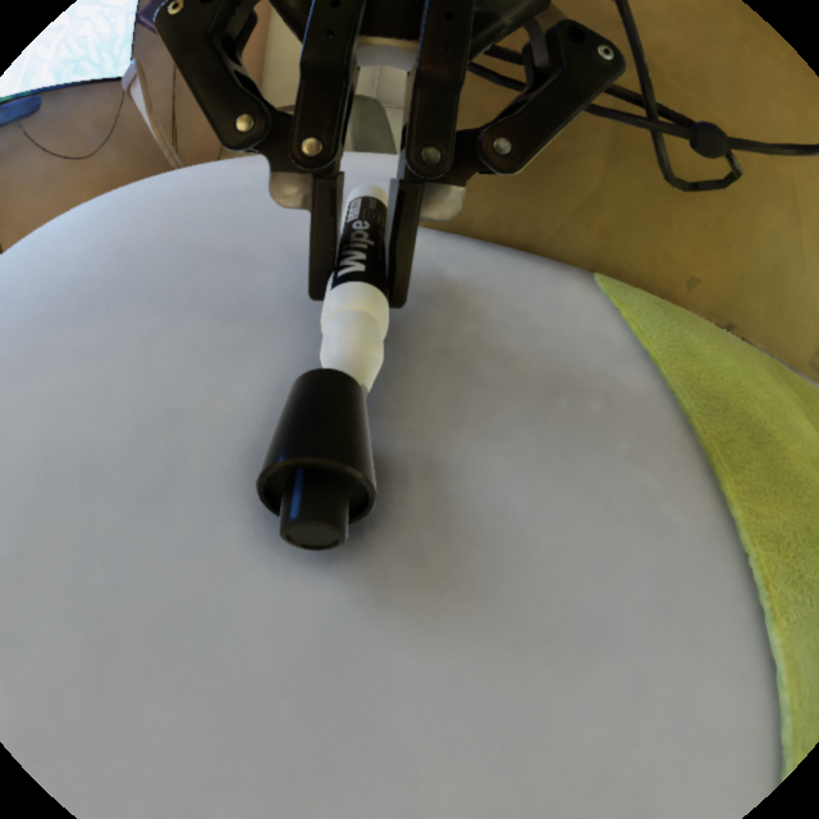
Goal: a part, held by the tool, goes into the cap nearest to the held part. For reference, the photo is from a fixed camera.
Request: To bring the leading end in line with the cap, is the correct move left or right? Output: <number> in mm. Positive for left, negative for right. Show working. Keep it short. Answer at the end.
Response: Leading end at (348, 391), cap at (327, 399)
Gap along the axis ≈ 3.8 mm
Pushed straight in, it lands at (348, 403)
Its miss has a component of 21.4 px right
Scale that way ≈ 4.99 px/mm
Offset = 21.4 / 4.99 = 4.3 mm
So: 4.3

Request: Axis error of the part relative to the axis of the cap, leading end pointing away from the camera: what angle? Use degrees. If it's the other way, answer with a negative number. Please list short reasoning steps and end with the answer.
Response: Leading end at (348, 391)
50 mm back along its center line: (360, 268)
If it were straight, that would be at (357, 292)
The difference has a component of 25.4 px closer to the camera
At about 2.9 px/mm, that's 25.4 / 2.9 = 8.8 mm
Its back end leans asin(8.8 / 50) = 10° that way, so its leading end points farther from the camera
So: 10
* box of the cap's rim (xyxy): [290, 369, 363, 425]
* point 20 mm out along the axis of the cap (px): (335, 344)
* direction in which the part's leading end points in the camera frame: [0.05, 0.79, -0.61]
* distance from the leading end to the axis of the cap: 4.3 mm
